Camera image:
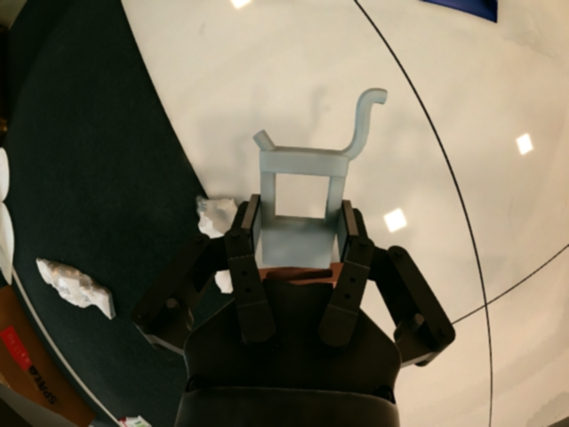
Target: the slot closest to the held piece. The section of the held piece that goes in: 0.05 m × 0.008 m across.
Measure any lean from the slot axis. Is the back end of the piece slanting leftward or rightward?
It slants rightward.
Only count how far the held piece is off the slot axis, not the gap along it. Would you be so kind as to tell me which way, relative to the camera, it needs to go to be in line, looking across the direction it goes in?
Toward the camera
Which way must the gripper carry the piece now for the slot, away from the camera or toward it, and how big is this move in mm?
Toward the camera, 2.1 mm.
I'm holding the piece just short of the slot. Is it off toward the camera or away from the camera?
It's off away from the camera.
